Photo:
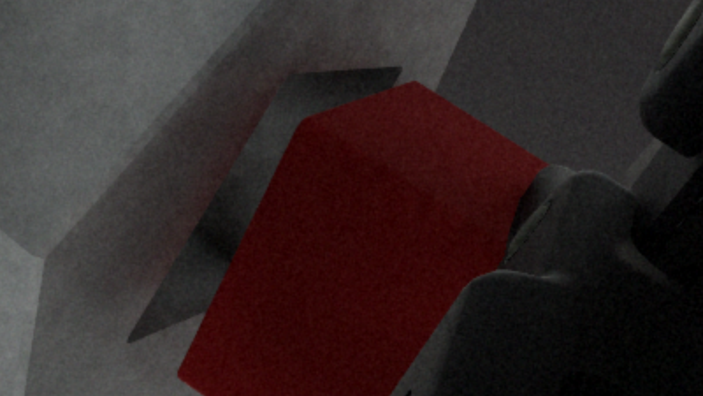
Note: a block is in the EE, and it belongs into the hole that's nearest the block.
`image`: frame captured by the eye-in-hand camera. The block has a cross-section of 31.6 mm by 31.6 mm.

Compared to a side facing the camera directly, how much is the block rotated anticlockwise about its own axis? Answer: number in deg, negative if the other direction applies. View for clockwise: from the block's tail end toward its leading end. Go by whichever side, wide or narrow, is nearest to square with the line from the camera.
24

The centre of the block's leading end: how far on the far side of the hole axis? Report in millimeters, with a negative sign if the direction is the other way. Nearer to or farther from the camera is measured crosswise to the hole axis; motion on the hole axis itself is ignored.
-4.1

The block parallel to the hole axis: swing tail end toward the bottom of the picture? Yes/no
Yes

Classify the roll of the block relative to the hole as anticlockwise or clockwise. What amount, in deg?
Anticlockwise, 5°
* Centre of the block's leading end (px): (301, 220)
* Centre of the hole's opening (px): (274, 196)
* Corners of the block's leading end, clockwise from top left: (300, 116), (417, 77), (302, 298), (171, 380)
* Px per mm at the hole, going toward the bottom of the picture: 9.0
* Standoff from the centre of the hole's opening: 5.2 mm
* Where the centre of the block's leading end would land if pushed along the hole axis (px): (264, 191)
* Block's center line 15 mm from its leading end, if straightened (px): (409, 305)
